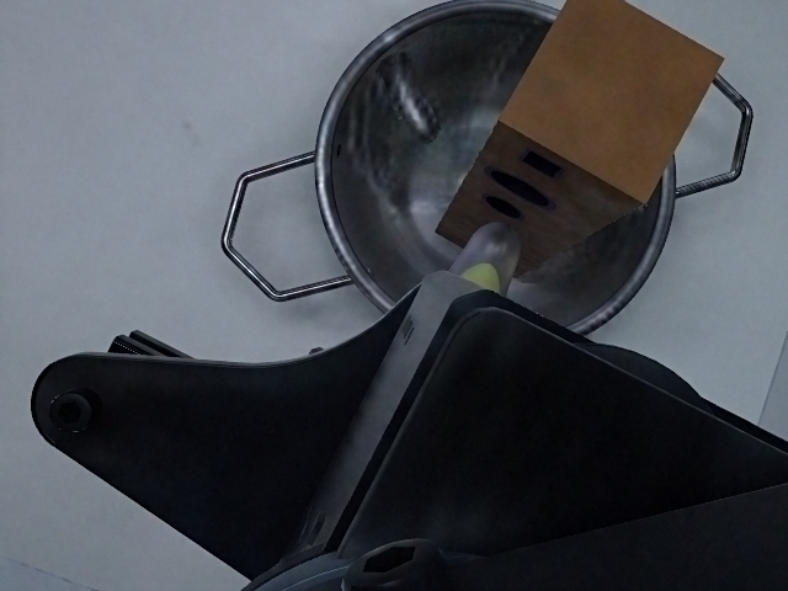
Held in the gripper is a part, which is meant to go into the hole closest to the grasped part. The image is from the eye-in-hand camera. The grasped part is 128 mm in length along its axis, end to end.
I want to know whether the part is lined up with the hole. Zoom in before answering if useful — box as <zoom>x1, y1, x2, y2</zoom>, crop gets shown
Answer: <zoom>420, 120, 590, 290</zoom>
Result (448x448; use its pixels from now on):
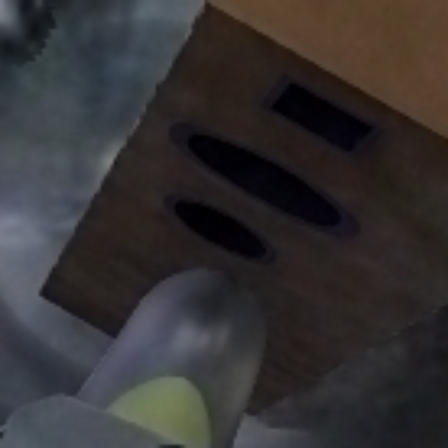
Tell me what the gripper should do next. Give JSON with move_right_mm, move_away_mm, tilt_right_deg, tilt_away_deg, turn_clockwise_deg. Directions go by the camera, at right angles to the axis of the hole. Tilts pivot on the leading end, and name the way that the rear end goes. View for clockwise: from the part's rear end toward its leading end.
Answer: {"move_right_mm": -1.4, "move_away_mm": -5.0, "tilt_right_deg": -1, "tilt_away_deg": -6, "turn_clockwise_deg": 0}
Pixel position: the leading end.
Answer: (231, 274)
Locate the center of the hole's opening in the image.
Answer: (264, 180)
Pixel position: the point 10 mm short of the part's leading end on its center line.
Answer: (171, 385)
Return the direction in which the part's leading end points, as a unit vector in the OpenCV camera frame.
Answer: [0.47, -0.88, 0.01]
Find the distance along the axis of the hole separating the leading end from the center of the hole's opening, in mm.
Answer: 6.5 mm
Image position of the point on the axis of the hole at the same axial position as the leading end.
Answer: (224, 250)
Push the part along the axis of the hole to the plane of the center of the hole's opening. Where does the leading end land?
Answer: (270, 206)
